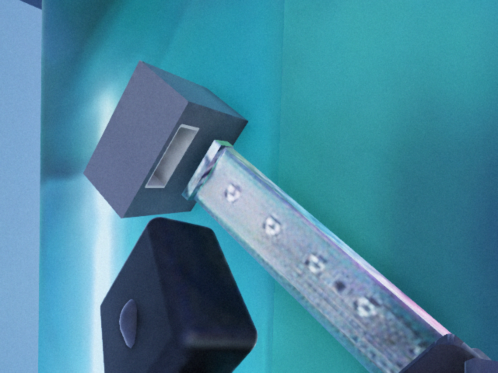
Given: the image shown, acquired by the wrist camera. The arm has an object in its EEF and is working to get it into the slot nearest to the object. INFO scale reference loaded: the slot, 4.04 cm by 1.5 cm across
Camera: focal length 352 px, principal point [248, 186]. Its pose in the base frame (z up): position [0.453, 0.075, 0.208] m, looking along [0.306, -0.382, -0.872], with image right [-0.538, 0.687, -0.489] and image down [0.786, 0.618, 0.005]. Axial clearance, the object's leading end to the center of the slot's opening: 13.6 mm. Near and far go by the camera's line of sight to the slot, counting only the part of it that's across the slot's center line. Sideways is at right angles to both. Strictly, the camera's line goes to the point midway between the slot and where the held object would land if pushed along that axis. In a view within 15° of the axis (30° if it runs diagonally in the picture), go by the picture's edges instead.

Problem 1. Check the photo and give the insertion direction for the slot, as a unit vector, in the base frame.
[0.00, -1.00, 0.00]
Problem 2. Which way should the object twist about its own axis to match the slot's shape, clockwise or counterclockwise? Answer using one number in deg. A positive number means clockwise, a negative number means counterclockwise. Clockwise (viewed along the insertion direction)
+1
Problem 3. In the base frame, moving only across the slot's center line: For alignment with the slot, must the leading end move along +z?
Yes
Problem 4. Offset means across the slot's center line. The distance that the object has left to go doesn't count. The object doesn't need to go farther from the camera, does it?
No, it doesn't.
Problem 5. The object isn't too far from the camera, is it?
Yes, it is.
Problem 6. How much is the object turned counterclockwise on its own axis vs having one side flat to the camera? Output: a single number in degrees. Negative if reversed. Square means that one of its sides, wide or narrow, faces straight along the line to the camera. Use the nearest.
+23
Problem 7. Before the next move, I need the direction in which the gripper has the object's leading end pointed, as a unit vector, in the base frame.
[0.00, -1.00, 0.02]
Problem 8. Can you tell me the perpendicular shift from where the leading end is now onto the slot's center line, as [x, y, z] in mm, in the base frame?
[3.6, 0.0, 13.4]
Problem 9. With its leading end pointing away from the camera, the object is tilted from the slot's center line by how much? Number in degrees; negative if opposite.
-1
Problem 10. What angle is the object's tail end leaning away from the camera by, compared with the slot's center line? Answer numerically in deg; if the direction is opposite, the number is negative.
+1
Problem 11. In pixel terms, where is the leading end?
[204, 168]
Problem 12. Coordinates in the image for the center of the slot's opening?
[172, 158]
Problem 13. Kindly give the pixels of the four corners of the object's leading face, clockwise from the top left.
[213, 139], [227, 141], [195, 193], [180, 194]
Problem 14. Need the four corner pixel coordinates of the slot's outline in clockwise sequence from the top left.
[180, 126], [197, 130], [164, 185], [146, 185]
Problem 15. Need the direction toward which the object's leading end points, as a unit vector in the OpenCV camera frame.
[-0.70, -0.62, 0.37]
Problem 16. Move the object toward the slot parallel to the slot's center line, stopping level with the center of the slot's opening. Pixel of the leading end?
[189, 154]
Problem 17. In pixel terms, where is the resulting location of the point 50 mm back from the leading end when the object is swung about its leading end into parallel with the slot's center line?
[263, 223]
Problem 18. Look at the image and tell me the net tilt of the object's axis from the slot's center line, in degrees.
1°
